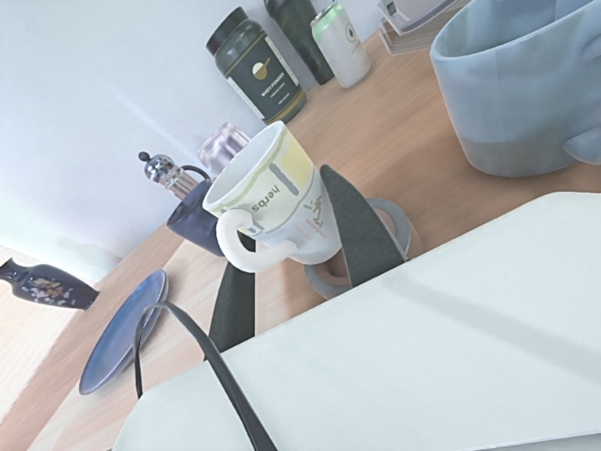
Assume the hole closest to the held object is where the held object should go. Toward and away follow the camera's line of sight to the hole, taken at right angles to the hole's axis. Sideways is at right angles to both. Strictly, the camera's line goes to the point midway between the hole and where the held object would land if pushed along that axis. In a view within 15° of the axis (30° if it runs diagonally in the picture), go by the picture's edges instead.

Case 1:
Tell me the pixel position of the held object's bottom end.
(323, 239)
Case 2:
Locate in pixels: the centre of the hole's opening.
(349, 242)
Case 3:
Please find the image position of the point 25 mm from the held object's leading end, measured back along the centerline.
(304, 221)
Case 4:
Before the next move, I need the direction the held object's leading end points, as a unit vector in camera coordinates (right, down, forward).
[0.64, 0.57, 0.51]
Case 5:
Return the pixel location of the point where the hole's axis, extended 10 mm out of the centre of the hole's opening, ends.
(342, 235)
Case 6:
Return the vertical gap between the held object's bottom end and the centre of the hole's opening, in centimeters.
0.44 cm
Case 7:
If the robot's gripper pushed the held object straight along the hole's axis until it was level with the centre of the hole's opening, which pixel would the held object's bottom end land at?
(326, 242)
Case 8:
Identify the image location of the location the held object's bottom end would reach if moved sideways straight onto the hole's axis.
(346, 239)
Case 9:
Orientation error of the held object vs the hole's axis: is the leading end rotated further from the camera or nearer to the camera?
nearer
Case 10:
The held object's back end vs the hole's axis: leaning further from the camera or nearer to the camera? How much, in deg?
further, 2 degrees
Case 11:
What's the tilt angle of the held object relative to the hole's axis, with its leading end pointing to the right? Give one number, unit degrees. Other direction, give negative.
1
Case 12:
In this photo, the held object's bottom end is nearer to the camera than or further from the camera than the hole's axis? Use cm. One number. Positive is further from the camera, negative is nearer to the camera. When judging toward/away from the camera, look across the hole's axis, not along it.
1.92
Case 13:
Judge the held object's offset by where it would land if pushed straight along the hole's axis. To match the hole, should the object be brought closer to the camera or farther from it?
Closer
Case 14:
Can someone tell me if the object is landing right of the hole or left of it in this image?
It's landing left of it.
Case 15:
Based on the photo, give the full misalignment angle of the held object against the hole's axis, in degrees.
3 degrees
